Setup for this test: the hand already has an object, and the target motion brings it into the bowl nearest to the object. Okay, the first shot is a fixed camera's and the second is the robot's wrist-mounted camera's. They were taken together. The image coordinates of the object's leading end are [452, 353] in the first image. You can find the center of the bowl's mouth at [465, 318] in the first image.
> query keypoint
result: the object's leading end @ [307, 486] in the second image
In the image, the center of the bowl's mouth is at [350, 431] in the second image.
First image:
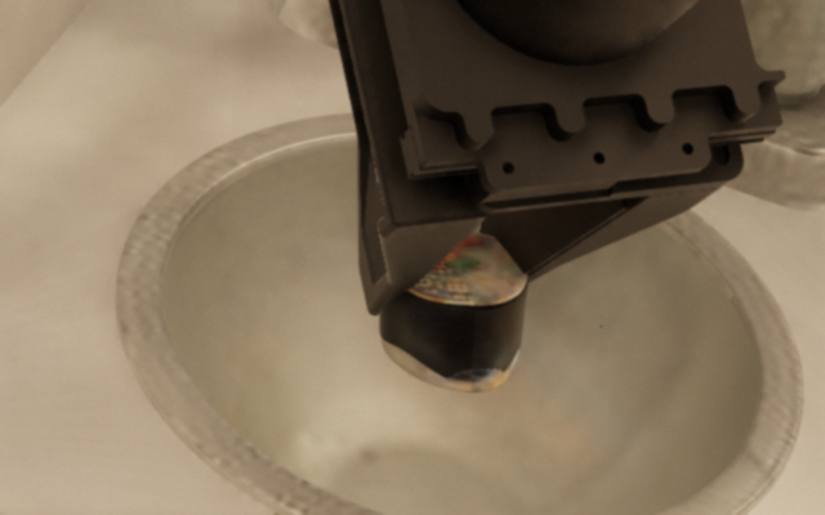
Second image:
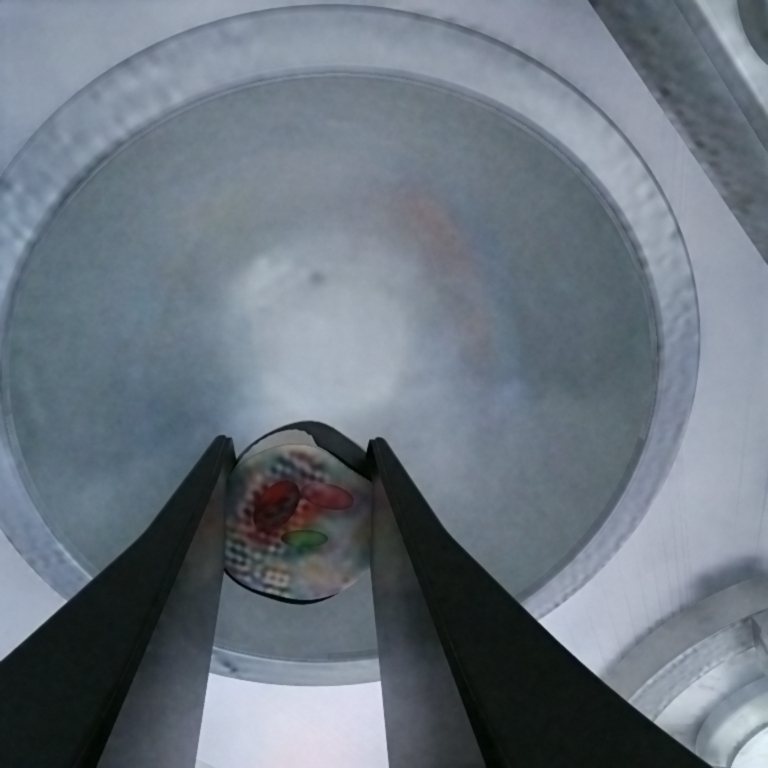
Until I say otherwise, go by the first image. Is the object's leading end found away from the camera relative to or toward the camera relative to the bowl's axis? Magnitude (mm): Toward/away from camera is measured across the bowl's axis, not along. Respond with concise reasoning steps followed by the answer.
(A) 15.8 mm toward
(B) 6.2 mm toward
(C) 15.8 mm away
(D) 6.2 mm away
The first image: leading end at [452, 353], bowl at [465, 318]
The second image: leading end at [307, 486], bowl at [350, 431]
Let g be the gap along the axis, d the offset away from the first image's camera, and s the offset to the right in the first image
s ≈ -0.9 mm
In the first image it looks -8.3 mm out along the axis: 0.78 g + 0.63 d = -8.3
In the second image it looks 10.8 mm out along the axis: 0.49 g - 0.65 d + 0.58 s = 10.8
Solving: g = 2.1 mm, d = -15.8 mm
So: A
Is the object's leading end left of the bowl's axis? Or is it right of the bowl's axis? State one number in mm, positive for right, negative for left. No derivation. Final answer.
-0.9
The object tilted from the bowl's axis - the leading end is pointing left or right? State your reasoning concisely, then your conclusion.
Leading end at [452, 353]
20 mm back along its center line: [465, 279]
If it were straight, that would be at [469, 286]
The difference has a component of 5.6 px left
At about 4.5 px/mm, that's 5.6 / 4.5 = 1.2 mm
Its rear end leans asin(1.2 / 20) = 3° that way, so its leading end points right
So: right
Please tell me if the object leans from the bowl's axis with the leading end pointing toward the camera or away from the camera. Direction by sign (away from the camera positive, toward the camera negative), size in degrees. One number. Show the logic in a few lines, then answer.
Leading end at [452, 353]
20 mm back along its center line: [465, 279]
If it were straight, that would be at [469, 286]
The difference has a component of 5.5 px away from the camera
At about 2.78 px/mm, that's 5.5 / 2.78 = 2.0 mm
Its rear end leans asin(2.0 / 20) = 6° that way, so its leading end points toward the camera
So: -6
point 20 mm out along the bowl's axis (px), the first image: [482, 252]
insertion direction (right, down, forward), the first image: [-0.18, 0.77, 0.62]
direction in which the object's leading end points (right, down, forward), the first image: [-0.14, 0.84, 0.53]
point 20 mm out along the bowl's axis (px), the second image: [357, 482]
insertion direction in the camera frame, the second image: [-0.12, -0.42, 0.90]
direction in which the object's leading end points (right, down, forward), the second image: [-0.13, -0.31, 0.94]
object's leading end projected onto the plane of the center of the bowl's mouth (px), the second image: [307, 481]
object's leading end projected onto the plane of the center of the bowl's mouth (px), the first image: [450, 360]
